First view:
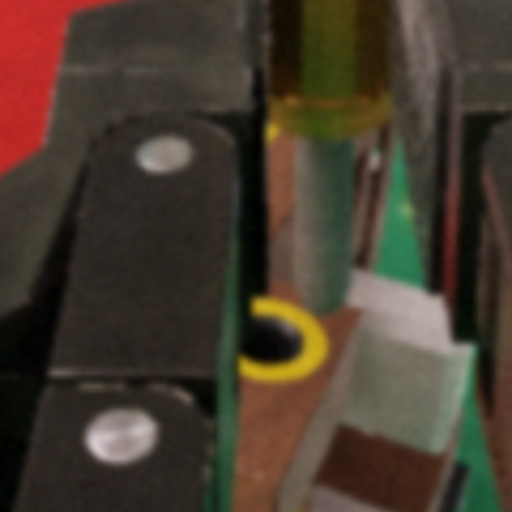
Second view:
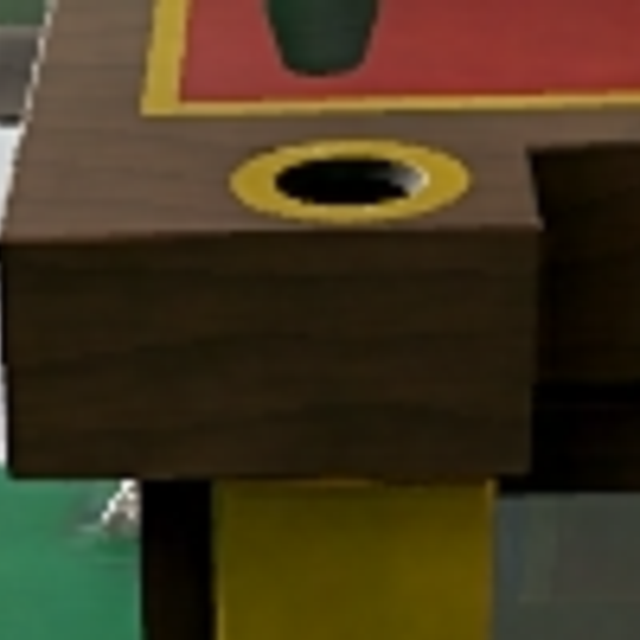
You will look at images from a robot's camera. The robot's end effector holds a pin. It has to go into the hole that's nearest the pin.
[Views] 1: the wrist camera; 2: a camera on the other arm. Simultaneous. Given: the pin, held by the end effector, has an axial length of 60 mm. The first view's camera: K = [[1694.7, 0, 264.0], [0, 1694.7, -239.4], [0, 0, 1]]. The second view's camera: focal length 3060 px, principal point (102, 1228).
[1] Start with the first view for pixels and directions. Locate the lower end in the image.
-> (322, 305)

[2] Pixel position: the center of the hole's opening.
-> (267, 338)

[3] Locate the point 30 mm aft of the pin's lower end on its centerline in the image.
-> (325, 50)

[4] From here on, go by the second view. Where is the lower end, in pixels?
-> (323, 70)

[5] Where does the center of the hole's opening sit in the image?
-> (349, 180)

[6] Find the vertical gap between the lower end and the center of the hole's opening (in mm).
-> 7.6 mm

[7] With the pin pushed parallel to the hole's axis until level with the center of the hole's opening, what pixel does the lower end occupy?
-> (322, 216)

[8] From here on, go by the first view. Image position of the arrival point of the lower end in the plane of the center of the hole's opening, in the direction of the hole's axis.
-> (313, 364)

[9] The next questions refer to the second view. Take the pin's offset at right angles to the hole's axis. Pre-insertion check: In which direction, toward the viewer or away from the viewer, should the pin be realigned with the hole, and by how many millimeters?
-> Away from the viewer, 5.8 mm

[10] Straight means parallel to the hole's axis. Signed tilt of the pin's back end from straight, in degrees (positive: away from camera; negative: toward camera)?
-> +7°

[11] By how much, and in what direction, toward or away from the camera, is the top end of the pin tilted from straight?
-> 7° away from the camera

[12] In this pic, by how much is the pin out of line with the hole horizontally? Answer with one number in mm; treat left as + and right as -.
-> +1.4 mm

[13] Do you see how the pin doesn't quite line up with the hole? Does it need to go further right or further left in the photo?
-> It needs to go further right.

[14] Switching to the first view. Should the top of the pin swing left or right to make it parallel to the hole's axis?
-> right
